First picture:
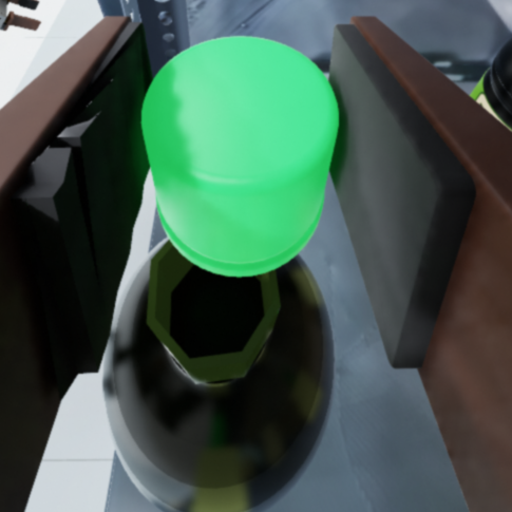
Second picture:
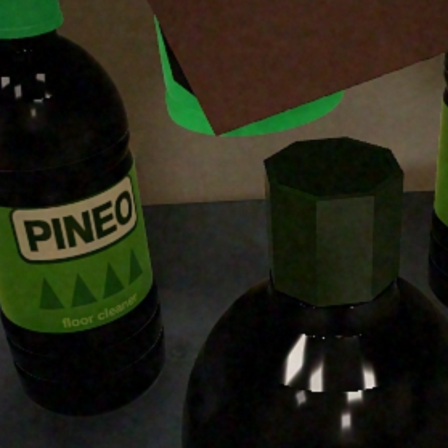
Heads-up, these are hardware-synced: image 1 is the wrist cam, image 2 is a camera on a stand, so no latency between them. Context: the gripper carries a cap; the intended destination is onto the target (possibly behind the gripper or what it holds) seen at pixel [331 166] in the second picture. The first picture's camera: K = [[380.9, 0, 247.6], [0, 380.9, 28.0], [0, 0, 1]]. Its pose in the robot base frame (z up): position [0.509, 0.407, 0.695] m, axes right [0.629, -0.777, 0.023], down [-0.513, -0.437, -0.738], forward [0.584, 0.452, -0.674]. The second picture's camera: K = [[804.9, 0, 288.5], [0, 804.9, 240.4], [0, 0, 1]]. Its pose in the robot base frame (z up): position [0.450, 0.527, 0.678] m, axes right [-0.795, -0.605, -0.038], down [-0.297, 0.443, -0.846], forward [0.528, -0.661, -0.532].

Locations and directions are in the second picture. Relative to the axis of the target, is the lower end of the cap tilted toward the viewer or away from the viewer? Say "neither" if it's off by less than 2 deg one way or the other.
neither
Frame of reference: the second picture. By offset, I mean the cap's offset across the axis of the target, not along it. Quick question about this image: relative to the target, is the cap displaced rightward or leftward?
It's displaced leftward.
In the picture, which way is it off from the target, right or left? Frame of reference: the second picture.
left
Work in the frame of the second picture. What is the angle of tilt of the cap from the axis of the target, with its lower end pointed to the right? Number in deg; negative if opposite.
3
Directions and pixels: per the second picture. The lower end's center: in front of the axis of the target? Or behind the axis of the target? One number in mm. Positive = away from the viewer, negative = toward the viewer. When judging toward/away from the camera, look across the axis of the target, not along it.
4
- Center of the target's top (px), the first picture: (213, 281)
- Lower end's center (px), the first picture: (240, 185)
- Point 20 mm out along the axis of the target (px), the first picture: (208, 241)
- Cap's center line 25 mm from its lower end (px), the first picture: (240, 95)
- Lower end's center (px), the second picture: (255, 98)
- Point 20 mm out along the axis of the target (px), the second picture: (330, 55)
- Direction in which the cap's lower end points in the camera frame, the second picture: [0.10, 0.84, 0.54]
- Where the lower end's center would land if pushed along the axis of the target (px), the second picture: (259, 158)
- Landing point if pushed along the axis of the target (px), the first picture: (239, 210)
